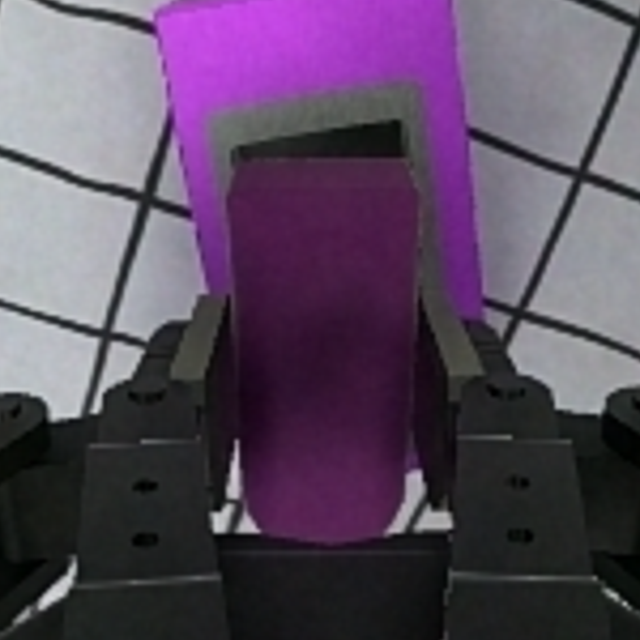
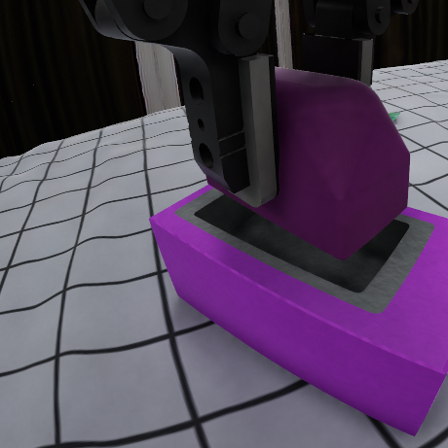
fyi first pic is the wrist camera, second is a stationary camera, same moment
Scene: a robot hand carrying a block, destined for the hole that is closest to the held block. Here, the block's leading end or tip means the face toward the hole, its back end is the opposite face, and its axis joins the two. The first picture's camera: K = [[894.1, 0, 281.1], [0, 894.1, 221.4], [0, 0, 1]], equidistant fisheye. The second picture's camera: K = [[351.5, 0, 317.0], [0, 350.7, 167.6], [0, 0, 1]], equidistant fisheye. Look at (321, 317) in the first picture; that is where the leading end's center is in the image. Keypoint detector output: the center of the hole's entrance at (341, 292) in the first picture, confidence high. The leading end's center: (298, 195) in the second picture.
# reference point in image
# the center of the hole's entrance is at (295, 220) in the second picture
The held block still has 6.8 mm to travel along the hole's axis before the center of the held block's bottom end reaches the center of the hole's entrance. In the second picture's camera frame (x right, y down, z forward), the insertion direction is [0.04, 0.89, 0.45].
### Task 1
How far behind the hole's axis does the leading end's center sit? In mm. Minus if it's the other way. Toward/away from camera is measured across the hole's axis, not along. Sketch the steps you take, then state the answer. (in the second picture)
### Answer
The second picture: leading end at (298, 195), hole at (295, 220)
The first picture: leading end at (321, 317), hole at (341, 292)
Let g be the gap along the axis, d the offset away from the second picture's camera, and s the offset to the right in the second picture
s ≈ 1.6 mm
In the second picture it looks 7.9 mm out along the axis: 0.82 g + 0.58 d - 0.01 s = 7.9
In the first picture it looks -4.1 mm across the axis (right is positive): -0.73 d - 0.68 s = -4.1
Solving: g = 6.7 mm, d = 4.1 mm
Answer: 4.1

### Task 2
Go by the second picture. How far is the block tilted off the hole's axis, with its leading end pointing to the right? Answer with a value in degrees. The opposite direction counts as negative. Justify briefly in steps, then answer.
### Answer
Leading end at (298, 195)
30 mm back along its center line: (290, 101)
If it were straight, that would be at (291, 102)
The difference has a component of 0.5 px to the left
At about 3.61 px/mm, that's 0.5 / 3.61 = 0.1 mm
Its back end leans asin(0.1 / 30) = 0° that way
Answer: 0

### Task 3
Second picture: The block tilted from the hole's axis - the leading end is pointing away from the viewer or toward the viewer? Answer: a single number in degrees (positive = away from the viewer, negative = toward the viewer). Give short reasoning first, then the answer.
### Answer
If it were straight, the block would be seen about 59° from end-on
It's seen about 60° from end-on
Its back end leans 60 - 59 = 1° away from the viewer, so its leading end points toward the viewer
Answer: -1

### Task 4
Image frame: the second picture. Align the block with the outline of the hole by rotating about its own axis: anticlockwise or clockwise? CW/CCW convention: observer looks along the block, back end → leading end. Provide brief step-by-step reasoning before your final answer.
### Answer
Across its leading end, its midline runs from (259, 216) to (331, 176)
Matched to the hole, that would run from (265, 218) to (325, 175)
So it's rolled about 8° clockwise
Answer: anticlockwise
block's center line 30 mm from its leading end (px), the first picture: (323, 400)
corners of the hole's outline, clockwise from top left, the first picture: (227, 144), (406, 117), (439, 421), (283, 442)
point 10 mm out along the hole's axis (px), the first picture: (343, 314)
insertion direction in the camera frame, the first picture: [0.02, -0.32, 0.95]
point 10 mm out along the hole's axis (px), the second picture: (292, 193)
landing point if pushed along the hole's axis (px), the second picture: (299, 212)
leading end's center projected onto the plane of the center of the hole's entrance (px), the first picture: (320, 302)

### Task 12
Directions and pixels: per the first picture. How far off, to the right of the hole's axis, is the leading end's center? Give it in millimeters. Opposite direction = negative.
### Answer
-4.1

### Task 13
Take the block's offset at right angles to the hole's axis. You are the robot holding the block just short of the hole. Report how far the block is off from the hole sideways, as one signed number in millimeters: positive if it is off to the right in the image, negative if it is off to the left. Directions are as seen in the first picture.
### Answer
-4.1 mm
